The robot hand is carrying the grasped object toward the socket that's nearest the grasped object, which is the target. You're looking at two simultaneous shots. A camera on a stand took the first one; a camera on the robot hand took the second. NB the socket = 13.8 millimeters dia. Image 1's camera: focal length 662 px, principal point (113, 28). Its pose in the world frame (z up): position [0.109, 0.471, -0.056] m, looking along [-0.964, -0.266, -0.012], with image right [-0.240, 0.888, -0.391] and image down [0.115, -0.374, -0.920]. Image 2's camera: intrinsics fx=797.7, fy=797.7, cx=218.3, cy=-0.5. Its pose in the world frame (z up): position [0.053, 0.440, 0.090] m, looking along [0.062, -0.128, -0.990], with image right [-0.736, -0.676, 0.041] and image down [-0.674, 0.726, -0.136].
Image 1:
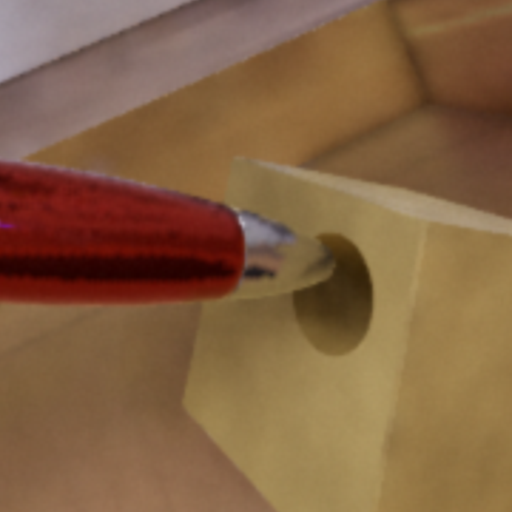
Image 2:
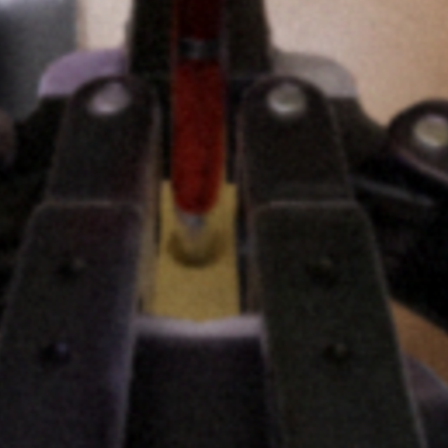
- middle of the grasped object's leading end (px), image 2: (195, 253)
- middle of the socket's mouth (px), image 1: (329, 292)
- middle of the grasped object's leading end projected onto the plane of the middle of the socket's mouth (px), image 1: (332, 263)
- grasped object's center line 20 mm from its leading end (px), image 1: (181, 247)
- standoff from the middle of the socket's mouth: 1 mm
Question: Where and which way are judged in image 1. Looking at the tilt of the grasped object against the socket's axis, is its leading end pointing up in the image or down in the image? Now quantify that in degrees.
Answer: 1° up
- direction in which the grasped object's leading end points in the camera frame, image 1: [0.90, 0.22, 0.39]
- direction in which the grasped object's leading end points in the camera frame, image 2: [-0.02, 0.90, 0.43]
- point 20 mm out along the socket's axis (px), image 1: (185, 276)
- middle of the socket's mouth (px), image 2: (196, 246)
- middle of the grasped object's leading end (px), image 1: (325, 262)
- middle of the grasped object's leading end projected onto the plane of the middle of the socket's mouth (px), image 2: (195, 257)
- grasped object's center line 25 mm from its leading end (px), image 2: (196, 161)
